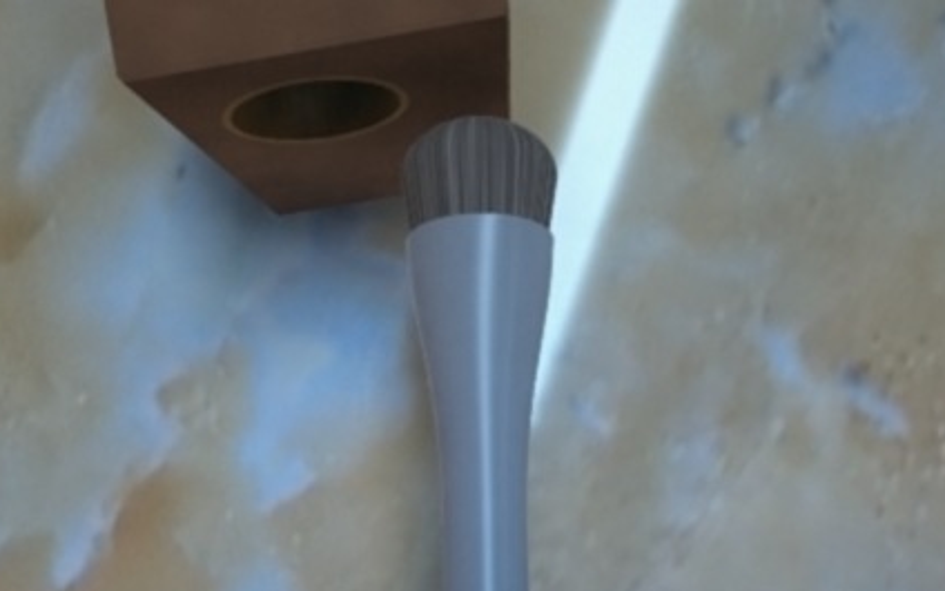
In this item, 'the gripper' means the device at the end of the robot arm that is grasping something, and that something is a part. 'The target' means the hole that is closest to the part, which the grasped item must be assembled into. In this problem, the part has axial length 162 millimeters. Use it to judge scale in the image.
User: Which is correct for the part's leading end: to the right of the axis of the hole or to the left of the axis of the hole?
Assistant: right
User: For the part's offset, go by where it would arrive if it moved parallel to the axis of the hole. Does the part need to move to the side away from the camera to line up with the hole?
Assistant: Yes
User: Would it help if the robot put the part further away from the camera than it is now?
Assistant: Yes
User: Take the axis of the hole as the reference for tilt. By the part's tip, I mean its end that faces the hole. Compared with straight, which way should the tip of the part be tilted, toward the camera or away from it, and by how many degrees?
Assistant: Toward the camera, 11°
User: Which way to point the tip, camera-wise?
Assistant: Toward the camera.
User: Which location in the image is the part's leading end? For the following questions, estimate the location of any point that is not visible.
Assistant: [478, 127]
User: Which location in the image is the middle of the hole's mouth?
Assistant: [317, 112]
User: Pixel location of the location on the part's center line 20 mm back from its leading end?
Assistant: [481, 303]
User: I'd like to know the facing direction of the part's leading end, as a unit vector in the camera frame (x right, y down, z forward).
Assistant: [-0.02, -0.99, 0.16]
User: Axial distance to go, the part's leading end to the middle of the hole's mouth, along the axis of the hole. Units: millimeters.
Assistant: 6 mm
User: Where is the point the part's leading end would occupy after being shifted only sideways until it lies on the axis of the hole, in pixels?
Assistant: [325, 161]
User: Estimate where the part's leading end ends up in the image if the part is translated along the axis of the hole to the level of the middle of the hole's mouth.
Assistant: [470, 77]
